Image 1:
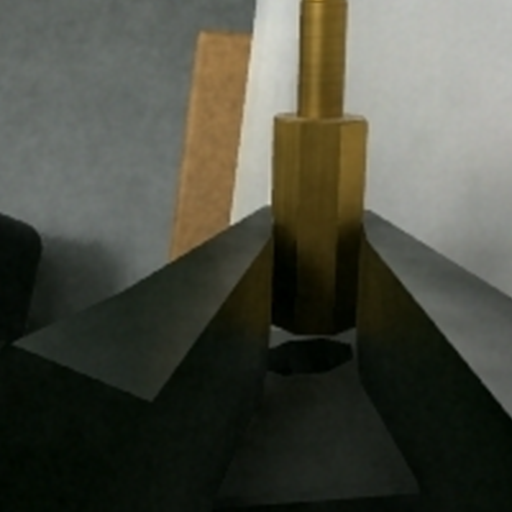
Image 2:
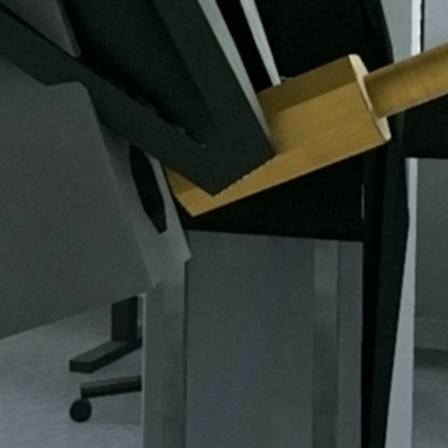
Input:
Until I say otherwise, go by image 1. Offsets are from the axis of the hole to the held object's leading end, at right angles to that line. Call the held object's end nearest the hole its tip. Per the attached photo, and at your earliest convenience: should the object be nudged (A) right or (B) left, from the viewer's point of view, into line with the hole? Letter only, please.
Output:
B
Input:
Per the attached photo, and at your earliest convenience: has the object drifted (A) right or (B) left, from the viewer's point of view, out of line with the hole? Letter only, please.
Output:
A
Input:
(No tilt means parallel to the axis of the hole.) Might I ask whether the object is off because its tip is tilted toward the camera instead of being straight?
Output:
No
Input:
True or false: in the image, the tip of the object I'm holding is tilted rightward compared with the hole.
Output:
False
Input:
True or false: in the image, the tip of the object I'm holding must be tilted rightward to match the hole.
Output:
True
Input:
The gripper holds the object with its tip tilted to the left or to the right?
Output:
The tip is tilted to the left.
